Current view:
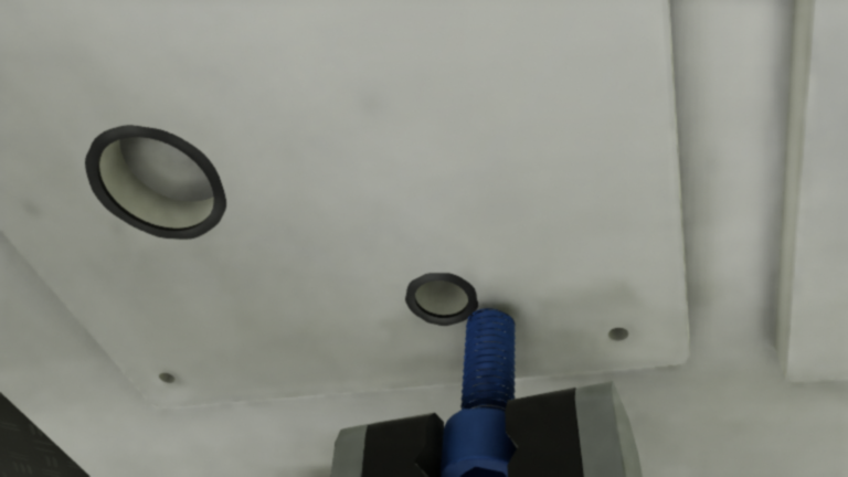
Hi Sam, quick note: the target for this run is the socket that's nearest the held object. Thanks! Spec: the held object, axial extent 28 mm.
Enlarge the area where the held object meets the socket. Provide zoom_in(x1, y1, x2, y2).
zoom_in(380, 227, 630, 477)
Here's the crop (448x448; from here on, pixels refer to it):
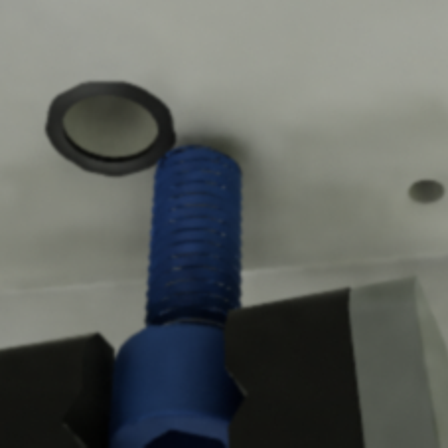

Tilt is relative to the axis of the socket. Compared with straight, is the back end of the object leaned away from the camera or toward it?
Away from the camera

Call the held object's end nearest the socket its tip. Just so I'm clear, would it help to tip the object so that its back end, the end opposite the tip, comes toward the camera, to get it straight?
Yes

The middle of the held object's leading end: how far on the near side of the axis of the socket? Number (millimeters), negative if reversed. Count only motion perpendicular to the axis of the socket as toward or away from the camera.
-1.7

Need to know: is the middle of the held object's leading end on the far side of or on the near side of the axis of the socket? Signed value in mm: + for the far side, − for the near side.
+1.7

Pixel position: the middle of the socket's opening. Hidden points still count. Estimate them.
(110, 129)

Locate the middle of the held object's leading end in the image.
(198, 170)

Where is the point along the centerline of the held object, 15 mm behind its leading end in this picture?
(193, 309)

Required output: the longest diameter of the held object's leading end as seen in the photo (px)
87

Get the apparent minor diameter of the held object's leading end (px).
54

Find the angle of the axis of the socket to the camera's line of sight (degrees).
46.6

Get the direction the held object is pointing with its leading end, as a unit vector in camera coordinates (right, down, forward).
[0.10, -0.70, 0.70]

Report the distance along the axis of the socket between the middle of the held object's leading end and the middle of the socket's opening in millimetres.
2.4 mm

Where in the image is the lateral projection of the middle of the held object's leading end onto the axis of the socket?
(107, 148)

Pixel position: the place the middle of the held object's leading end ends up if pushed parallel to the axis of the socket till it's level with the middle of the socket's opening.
(199, 151)
